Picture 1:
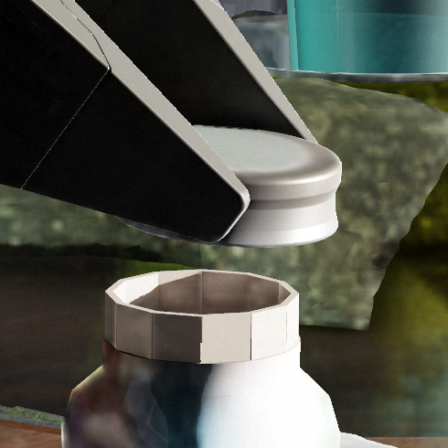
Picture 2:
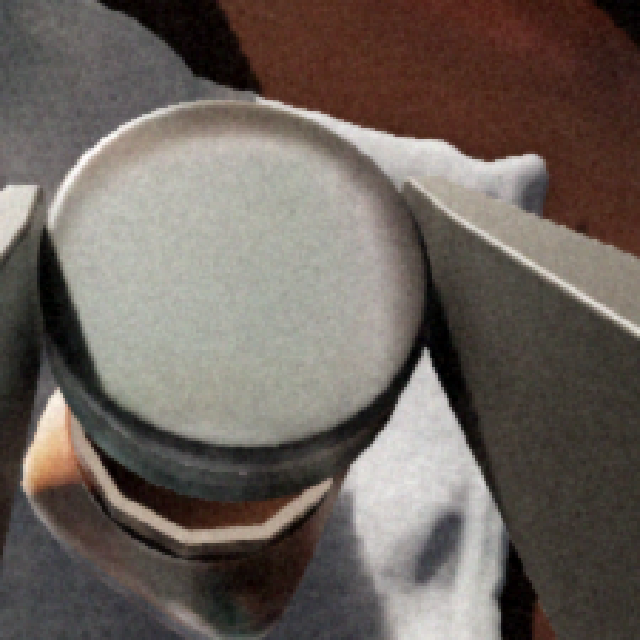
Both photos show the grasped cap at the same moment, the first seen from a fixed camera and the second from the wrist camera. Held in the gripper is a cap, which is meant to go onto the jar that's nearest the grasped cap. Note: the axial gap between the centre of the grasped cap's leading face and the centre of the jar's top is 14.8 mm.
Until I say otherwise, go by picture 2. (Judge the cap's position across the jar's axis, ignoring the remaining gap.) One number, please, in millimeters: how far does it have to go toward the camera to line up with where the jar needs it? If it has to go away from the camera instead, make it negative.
+4.6 mm
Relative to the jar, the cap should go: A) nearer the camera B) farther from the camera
A
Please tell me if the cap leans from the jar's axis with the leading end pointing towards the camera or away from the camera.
Towards
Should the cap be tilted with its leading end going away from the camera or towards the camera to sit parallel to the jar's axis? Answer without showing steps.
Away
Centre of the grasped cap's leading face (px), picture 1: [224, 218]
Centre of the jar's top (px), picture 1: [202, 292]
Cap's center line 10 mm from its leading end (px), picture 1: [228, 165]
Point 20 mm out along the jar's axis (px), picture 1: [203, 187]
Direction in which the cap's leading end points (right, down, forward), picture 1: [-0.09, 0.96, 0.25]
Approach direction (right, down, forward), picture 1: [-0.02, 0.97, 0.23]
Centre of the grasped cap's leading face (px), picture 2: [224, 306]
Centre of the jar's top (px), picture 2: [209, 385]
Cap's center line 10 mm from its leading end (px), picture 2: [232, 266]
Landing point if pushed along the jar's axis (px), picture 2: [216, 349]
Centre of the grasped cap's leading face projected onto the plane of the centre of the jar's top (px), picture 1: [223, 295]
